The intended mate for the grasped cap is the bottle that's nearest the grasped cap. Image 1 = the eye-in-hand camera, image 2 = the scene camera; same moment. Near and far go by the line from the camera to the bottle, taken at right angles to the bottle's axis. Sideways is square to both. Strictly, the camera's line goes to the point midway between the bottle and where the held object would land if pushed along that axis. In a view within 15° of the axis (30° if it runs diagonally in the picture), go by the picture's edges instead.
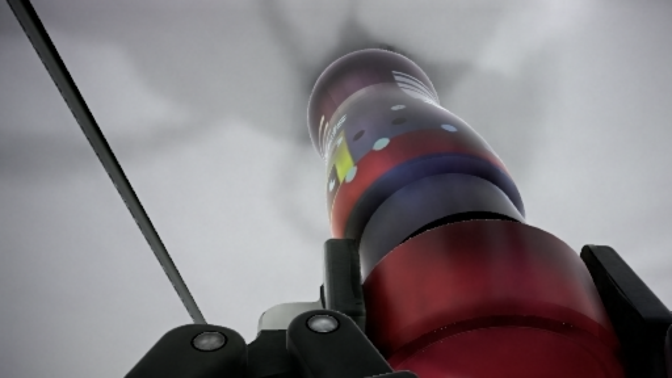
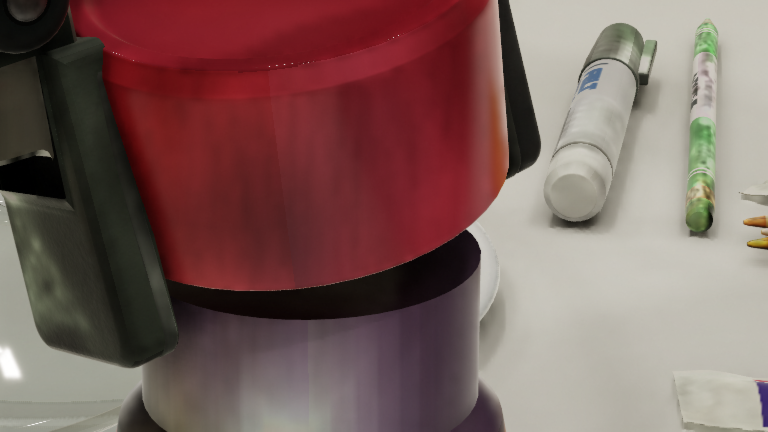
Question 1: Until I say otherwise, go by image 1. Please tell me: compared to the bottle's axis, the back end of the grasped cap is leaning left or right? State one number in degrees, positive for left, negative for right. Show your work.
Leading end at (472, 313)
10 mm back along its center line: (478, 346)
If it were straight, that would be at (487, 343)
The difference has a component of 9.3 px left
At about 4.86 px/mm, that's 9.3 / 4.86 = 1.9 mm
Its back end leans asin(1.9 / 10) = 11° that way, so its leading end points right
Final answer: 11
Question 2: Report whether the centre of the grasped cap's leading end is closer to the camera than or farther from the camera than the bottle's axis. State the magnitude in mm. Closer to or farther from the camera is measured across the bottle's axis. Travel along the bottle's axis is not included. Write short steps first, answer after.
Image 1: leading end at (472, 313), bottle at (461, 289)
Image 2: leading end at (299, 176), bottle at (308, 252)
Let g be the gap along the axis, d the offset away from image 1's camera, and s the offset to the right in image 1
s ≈ -0.3 mm
In image 1 it looks 5.7 mm out along the axis: 0.65 g + 0.76 d = 5.7
In image 2 it looks 9.1 mm out along the axis: 0.93 g - 0.16 d + 0.33 s = 9.1
Solving: g = 9.7 mm, d = -0.8 mm
Final answer: closer, 0.8 mm
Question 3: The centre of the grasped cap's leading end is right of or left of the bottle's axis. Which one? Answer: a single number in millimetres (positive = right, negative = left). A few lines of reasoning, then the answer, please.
Leading end at (472, 313), bottle at (461, 289)
Gap along the axis ≈ 9.8 mm
Pushed straight on, it lands at (458, 287)
Its miss has a component of 1.4 px left
Scale that way ≈ 4.36 px/mm
Offset = 1.4 / 4.36 = 0.3 mm
Final answer: -0.3
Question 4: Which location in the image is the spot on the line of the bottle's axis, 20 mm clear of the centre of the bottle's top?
(491, 346)
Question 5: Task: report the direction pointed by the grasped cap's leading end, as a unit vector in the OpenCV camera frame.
[0.02, -0.54, 0.84]
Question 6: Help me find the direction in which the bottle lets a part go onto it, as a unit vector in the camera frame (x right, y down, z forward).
[-0.16, -0.47, 0.87]
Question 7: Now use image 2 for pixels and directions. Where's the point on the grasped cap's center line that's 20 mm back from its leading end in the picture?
(280, 25)
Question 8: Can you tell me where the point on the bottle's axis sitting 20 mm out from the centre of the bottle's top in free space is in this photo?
(306, 94)
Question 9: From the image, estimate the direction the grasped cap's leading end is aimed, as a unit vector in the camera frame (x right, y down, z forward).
[0.09, 0.86, 0.50]
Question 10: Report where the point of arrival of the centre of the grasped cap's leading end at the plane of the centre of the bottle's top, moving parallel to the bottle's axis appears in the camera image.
(300, 252)
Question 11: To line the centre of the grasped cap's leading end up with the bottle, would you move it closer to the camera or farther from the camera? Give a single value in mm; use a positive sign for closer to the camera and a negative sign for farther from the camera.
0.1
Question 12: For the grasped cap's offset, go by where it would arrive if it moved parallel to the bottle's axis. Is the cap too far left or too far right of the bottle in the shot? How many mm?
Left, 0.9 mm
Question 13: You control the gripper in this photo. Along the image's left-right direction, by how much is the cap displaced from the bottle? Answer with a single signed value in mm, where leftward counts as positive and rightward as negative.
+0.9 mm
